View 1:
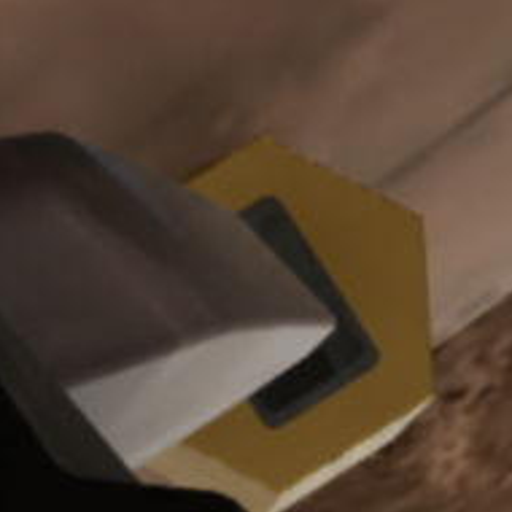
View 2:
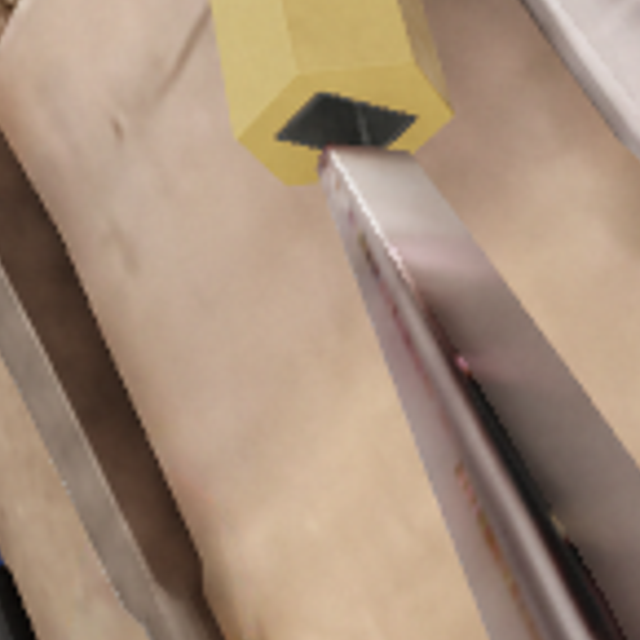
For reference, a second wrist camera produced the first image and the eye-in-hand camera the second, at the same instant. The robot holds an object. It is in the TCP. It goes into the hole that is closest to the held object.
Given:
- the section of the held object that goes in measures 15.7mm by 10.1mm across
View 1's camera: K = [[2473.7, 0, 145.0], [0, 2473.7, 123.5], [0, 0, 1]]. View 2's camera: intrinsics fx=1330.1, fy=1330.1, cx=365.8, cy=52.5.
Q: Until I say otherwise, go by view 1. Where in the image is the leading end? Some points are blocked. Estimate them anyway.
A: (266, 284)

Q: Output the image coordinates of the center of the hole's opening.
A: (271, 310)

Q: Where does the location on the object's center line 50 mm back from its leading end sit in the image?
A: (151, 311)

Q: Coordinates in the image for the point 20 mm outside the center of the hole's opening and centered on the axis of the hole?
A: (284, 275)

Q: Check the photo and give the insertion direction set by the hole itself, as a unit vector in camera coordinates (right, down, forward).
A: [-0.01, 0.23, 0.97]

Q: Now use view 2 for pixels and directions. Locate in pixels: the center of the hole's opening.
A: (346, 127)

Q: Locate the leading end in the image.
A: (361, 157)

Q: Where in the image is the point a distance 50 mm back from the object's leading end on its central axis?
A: (490, 403)

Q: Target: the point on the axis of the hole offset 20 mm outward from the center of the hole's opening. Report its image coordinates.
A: (372, 239)

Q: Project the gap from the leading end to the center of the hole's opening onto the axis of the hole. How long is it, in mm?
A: 5 mm

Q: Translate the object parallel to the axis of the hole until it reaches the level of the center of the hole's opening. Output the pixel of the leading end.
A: (355, 131)

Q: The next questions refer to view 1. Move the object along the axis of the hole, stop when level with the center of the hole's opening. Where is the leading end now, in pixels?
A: (263, 292)

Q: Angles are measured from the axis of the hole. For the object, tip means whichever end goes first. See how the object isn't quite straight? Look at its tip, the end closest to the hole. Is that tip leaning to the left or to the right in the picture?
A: Right

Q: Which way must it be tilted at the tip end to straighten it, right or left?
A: left

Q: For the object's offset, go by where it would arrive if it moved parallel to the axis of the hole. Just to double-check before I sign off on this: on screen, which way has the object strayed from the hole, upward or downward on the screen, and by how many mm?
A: Upward, 2 mm

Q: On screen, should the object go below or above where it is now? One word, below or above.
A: below

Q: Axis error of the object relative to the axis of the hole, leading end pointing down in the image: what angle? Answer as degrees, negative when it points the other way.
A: -12

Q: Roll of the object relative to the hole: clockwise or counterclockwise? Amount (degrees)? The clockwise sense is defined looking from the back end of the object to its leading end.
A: counterclockwise, 11°

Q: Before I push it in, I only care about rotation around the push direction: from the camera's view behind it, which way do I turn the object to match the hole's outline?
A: Clockwise
